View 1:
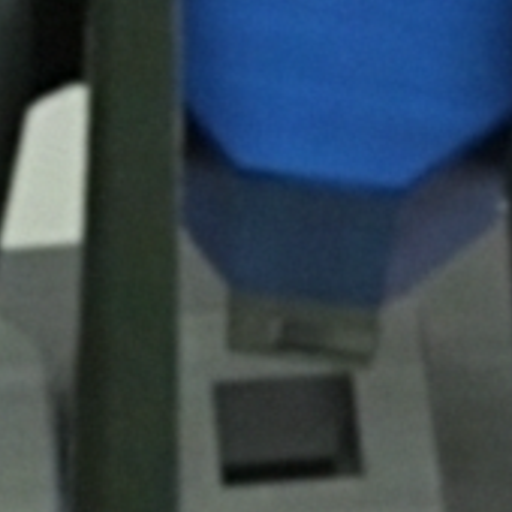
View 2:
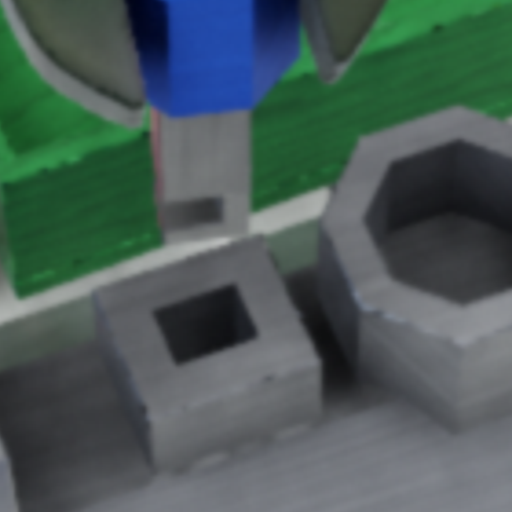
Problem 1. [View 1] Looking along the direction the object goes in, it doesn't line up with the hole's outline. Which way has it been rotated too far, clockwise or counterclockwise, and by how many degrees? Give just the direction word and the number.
clockwise 13

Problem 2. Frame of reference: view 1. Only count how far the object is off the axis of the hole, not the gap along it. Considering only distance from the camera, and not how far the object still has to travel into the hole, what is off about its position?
It is too far from the camera

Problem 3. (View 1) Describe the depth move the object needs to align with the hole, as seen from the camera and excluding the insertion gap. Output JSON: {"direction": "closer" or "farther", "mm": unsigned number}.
{"direction": "closer", "mm": 0.7}

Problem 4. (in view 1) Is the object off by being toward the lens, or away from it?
Away from the lens, 0.7 mm.
